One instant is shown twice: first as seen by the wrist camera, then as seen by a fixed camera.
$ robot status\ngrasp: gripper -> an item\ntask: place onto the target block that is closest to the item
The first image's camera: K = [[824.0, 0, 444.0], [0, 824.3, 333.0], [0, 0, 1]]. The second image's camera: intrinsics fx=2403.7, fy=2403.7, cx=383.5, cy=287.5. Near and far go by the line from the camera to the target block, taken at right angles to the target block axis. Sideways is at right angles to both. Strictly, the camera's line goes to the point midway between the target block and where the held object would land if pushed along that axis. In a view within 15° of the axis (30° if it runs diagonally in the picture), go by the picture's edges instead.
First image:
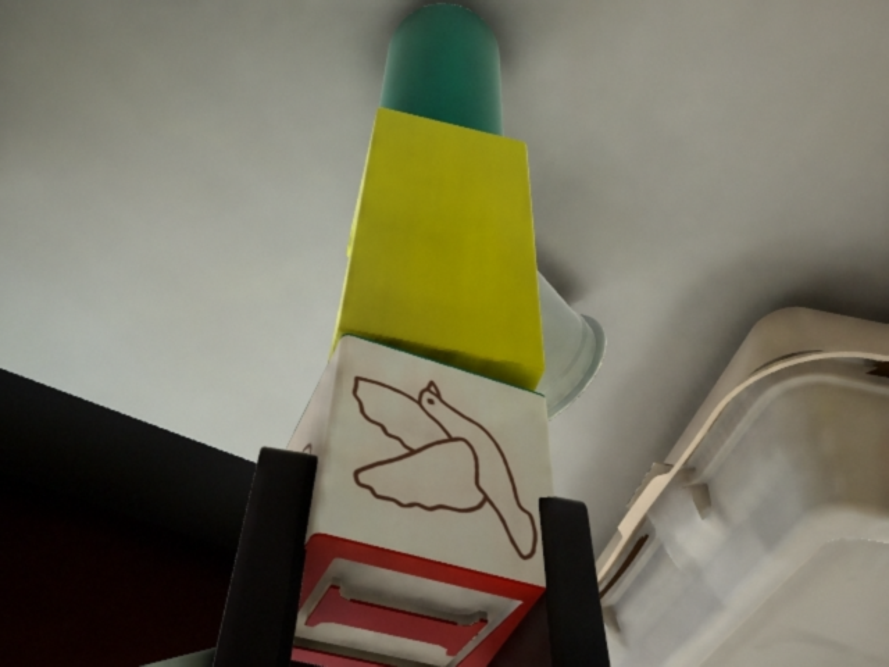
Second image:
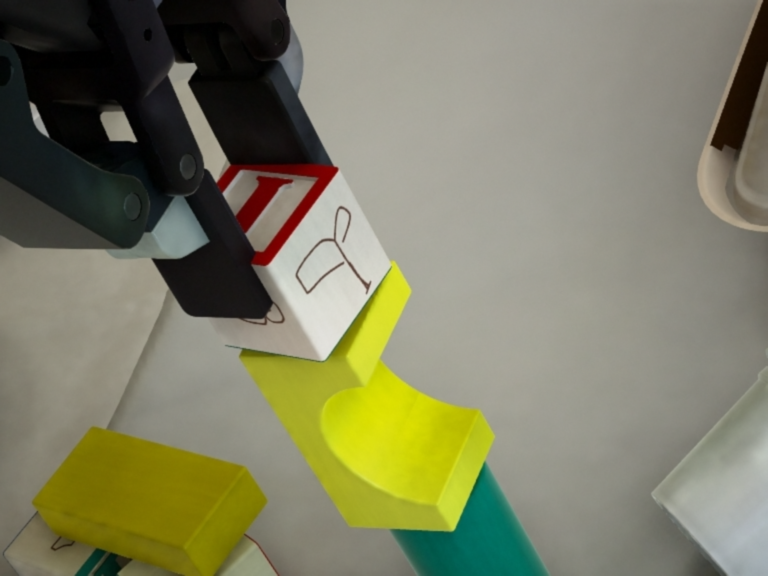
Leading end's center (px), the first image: (408, 428)
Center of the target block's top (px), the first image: (420, 417)
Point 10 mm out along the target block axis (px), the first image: (417, 473)
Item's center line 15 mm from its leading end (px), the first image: (402, 517)
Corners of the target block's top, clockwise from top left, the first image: (337, 328), (548, 369), (488, 490), (307, 460)
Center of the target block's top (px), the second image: (316, 307)
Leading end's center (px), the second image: (308, 305)
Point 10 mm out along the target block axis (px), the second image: (297, 276)
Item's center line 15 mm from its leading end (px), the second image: (280, 257)
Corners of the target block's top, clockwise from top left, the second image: (286, 261), (396, 259), (347, 357), (235, 356)
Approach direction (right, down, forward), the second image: [0.39, 0.69, 0.61]
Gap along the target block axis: 0.25 cm
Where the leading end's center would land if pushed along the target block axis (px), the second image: (312, 313)
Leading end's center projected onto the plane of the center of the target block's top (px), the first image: (408, 415)
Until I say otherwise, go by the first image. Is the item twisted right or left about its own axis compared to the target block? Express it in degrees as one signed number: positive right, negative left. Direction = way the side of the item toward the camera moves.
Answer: +9.5
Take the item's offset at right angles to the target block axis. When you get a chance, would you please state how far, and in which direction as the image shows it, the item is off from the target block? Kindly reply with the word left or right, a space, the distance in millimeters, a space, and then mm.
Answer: left 1.7 mm
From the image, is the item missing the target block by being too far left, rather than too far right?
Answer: Yes
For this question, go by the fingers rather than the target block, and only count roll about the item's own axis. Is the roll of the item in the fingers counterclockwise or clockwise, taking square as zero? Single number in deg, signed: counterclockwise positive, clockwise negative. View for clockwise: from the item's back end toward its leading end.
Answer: -7.3
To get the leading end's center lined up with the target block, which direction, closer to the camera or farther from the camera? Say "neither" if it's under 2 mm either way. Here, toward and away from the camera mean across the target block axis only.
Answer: neither
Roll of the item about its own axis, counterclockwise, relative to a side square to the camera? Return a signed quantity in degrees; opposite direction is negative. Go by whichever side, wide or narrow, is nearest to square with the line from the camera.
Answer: -19.6
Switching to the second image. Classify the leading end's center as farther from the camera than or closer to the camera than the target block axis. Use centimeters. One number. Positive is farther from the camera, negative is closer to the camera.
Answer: -0.12
